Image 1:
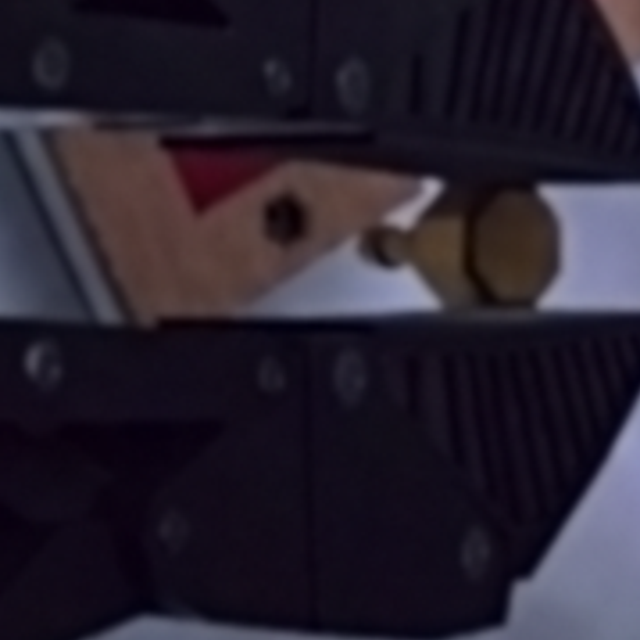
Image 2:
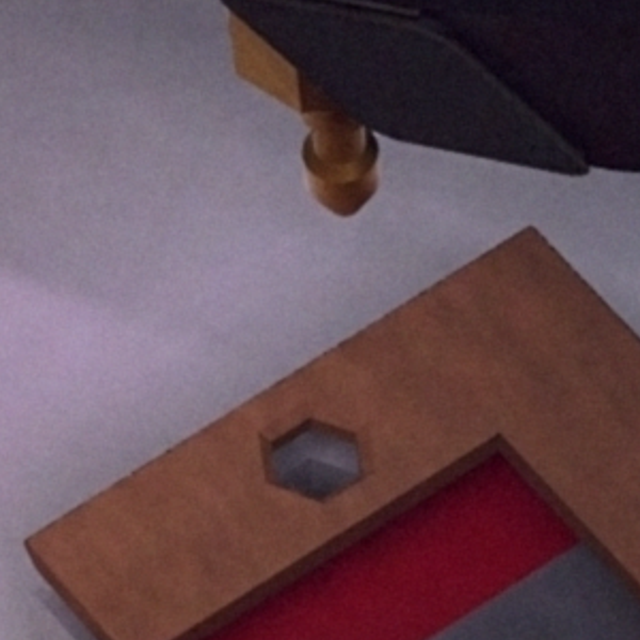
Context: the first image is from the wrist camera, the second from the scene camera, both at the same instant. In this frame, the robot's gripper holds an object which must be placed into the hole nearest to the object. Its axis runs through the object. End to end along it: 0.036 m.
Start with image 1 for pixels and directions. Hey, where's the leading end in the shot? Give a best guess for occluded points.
(362,247)
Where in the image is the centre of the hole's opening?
(286,222)
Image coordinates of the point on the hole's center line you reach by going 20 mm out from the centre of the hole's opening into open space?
(347,224)
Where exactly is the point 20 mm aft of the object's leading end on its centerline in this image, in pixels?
(443,246)
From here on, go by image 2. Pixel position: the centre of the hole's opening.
(316,451)
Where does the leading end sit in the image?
(345,204)
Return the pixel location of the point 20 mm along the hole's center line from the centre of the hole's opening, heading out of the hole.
(315,311)
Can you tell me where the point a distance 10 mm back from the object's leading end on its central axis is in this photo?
(338,134)
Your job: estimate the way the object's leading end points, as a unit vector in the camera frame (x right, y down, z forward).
[0.11, 0.55, 0.83]
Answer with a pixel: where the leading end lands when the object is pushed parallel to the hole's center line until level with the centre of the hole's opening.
(345,417)
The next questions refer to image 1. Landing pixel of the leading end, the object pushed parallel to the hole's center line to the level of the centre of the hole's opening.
(269,242)
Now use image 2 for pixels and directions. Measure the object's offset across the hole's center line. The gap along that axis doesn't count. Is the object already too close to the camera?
No
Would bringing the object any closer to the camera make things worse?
No
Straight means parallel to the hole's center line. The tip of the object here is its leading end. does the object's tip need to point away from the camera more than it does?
no
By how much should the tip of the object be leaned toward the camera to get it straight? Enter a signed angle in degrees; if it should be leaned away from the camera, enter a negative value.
2°
